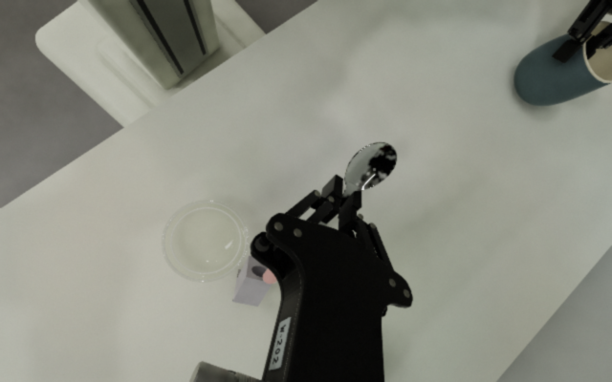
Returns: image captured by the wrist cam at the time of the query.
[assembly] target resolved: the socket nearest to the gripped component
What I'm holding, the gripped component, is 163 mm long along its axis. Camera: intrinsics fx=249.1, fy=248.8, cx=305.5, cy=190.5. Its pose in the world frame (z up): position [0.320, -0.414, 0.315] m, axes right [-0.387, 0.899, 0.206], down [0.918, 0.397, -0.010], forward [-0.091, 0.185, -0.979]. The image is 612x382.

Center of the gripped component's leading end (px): [267, 281]
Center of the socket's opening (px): [260, 271]
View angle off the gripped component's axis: 38°
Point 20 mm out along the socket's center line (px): [267, 258]
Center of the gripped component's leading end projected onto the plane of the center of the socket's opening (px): [266, 282]
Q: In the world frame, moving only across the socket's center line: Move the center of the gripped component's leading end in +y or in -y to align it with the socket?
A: -y
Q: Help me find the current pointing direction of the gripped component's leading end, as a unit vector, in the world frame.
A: [0.77, -0.12, -0.62]
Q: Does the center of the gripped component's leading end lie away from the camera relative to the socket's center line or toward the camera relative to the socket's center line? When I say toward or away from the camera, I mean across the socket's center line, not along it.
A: Toward
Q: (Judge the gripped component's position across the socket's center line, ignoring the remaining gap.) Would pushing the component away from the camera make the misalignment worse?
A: No
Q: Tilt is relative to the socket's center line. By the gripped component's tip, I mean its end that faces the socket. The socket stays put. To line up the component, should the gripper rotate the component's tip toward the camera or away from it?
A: Rotate the tip 2° toward the camera.
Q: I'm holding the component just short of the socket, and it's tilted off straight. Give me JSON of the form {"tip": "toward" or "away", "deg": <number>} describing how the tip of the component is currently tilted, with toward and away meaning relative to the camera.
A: {"tip": "away", "deg": 2}
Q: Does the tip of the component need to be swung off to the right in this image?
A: Yes.
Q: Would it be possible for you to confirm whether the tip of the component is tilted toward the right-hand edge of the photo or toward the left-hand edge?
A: It is tilted toward the left-hand edge.
